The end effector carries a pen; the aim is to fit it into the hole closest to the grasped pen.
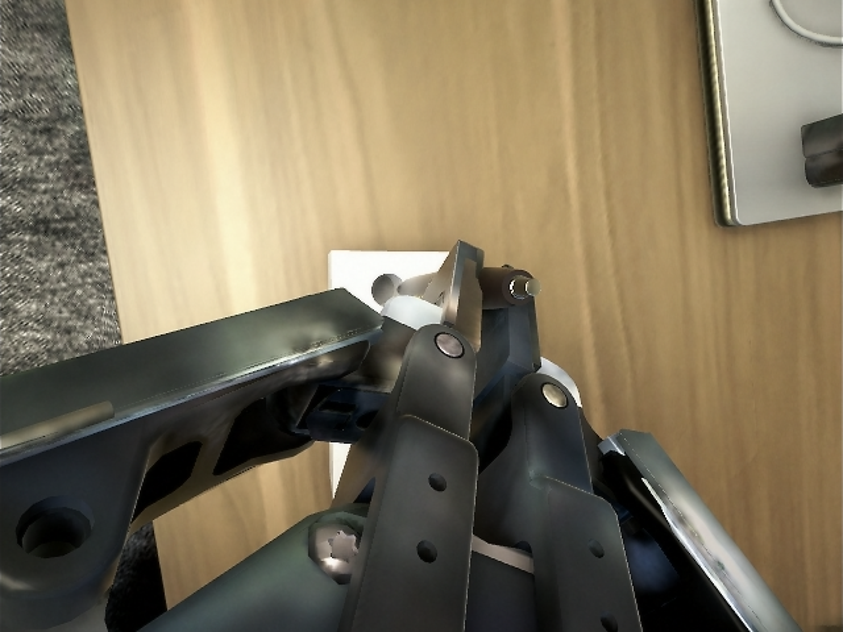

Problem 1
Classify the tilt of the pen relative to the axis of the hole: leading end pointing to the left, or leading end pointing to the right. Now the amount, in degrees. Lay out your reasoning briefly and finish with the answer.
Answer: Leading end at [403, 289]
50 mm back along its center line: [428, 289]
If it were straight, that would be at [428, 293]
The difference has a component of 0.6 px to the right
At about 2.95 px/mm, that's 0.6 / 2.95 = 0.2 mm
Its rear end leans asin(0.2 / 50) = 0° that way
Answer: 0°
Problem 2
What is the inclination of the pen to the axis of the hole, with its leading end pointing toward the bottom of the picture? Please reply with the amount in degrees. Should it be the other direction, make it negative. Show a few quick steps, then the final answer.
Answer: Leading end at [403, 289]
50 mm back along its center line: [428, 289]
If it were straight, that would be at [428, 293]
The difference has a component of 3.9 px toward the top of the picture
At about 3.02 px/mm, that's 3.9 / 3.02 = 1.3 mm
Its rear end leans asin(1.3 / 50) = 1° that way, so its leading end points toward the bottom of the picture
Answer: 1
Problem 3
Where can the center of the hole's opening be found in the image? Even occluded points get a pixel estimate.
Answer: [388, 290]
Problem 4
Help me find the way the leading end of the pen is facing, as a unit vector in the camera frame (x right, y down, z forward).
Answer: [-0.20, -0.04, 0.98]
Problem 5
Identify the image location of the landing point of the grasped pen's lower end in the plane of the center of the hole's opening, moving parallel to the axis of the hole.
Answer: [402, 289]
